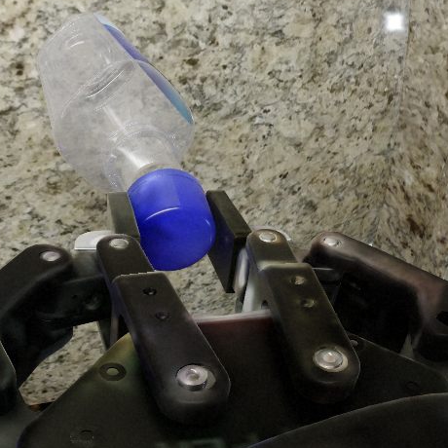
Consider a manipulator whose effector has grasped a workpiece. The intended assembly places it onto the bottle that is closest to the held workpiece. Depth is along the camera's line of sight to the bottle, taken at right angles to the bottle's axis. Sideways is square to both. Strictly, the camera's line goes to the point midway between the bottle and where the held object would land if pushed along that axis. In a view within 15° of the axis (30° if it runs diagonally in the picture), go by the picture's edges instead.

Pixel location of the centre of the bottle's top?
(157, 188)
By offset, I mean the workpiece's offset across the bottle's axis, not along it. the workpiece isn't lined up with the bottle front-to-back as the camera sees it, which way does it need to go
back, away from the camera
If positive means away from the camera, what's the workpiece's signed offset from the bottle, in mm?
-1.7 mm
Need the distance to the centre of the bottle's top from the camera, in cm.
19.1 cm
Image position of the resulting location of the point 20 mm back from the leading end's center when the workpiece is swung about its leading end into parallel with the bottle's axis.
(181, 235)
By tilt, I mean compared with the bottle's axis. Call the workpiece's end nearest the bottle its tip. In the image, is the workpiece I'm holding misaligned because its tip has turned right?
Yes
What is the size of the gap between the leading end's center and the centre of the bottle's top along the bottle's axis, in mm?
12.2 mm
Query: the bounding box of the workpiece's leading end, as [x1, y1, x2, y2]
[122, 168, 204, 234]
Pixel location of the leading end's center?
(164, 202)
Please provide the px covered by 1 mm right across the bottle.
2.5
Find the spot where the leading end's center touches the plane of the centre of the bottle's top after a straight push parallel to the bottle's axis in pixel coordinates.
(154, 185)
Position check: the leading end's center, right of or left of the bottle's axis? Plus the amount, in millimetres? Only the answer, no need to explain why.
Left, 0.4 mm
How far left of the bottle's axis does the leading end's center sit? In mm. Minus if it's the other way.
0.4
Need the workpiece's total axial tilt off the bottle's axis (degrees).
9 deg
